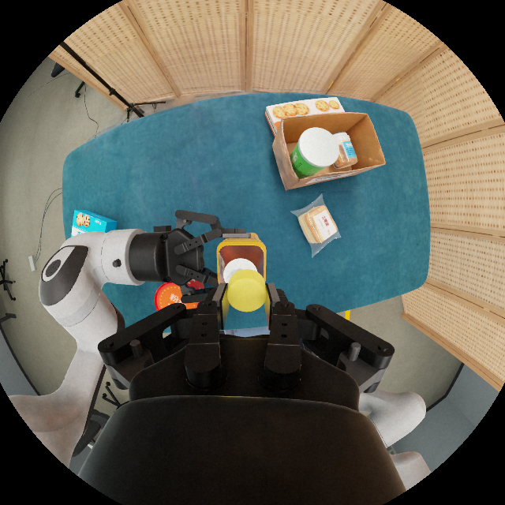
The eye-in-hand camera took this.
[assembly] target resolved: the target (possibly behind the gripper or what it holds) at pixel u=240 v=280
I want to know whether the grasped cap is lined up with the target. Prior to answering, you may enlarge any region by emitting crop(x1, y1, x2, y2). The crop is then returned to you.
crop(190, 240, 290, 340)
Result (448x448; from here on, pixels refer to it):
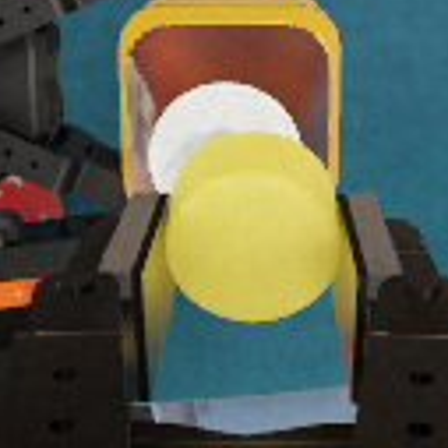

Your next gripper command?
Tilt the grasped cap's tail end 9° nearer to the camera, pivoting on its leading end. Shift the grasped cap 5.9 mm to the left and 2.0 mm nearer to the camera. Then push it straight on.

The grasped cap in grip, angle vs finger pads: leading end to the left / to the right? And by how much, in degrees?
1° left
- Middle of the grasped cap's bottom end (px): [253, 205]
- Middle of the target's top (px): [223, 183]
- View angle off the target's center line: 18°
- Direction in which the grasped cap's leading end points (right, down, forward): [-0.03, -0.32, 0.95]
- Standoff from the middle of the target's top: 6.3 mm
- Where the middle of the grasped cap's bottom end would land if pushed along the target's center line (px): [253, 194]
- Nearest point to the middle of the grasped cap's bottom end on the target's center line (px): [222, 193]
